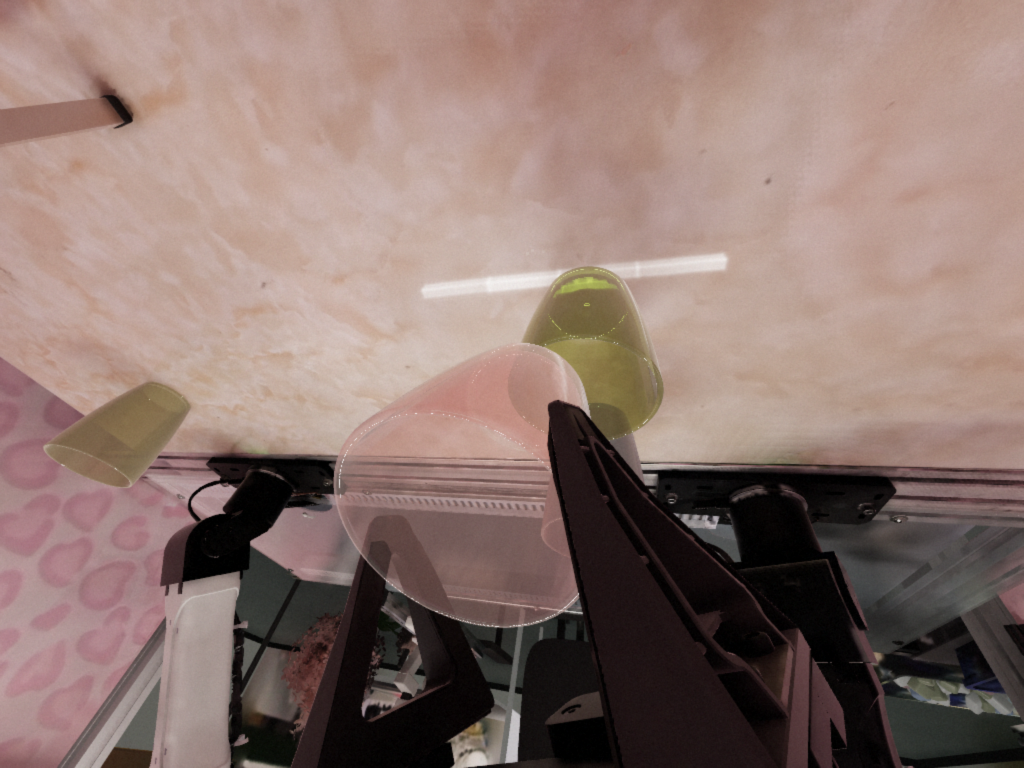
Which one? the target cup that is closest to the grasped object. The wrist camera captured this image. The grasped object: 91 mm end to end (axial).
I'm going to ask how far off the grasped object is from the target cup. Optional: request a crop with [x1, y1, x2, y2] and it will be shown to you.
[230, 140, 720, 630]
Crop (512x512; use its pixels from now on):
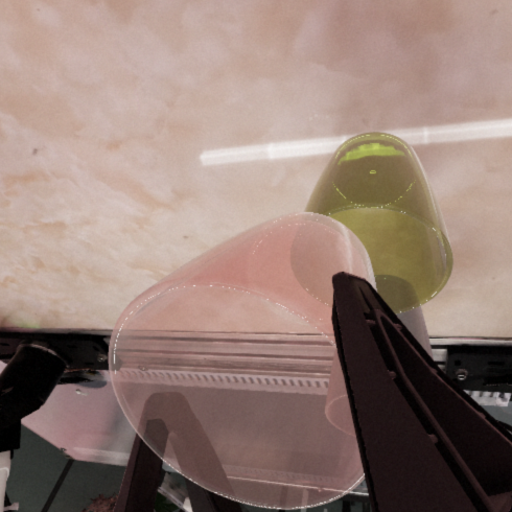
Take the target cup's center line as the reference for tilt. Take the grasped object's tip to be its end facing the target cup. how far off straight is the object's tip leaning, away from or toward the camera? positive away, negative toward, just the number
+20°
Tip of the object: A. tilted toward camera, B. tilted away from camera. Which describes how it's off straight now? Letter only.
B
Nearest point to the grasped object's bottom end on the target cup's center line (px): (366, 291)
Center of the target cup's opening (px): (368, 268)
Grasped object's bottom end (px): (308, 271)
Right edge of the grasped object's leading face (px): (372, 282)
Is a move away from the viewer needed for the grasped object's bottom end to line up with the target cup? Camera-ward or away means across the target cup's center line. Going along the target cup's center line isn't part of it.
Yes
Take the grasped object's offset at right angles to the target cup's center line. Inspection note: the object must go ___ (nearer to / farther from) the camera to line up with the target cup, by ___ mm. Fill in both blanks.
Farther from, 9.5 mm
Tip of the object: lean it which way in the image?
Left
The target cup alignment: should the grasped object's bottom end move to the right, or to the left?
Right
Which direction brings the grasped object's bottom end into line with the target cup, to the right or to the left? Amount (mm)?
29.2 mm right
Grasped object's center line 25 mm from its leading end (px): (294, 296)
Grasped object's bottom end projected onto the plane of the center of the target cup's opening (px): (313, 248)
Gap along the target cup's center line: 16.2 mm
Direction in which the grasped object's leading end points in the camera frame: [0.27, -0.40, 0.88]
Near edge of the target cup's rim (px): (379, 209)
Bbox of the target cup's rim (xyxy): [295, 209, 447, 313]
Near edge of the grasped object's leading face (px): (316, 212)
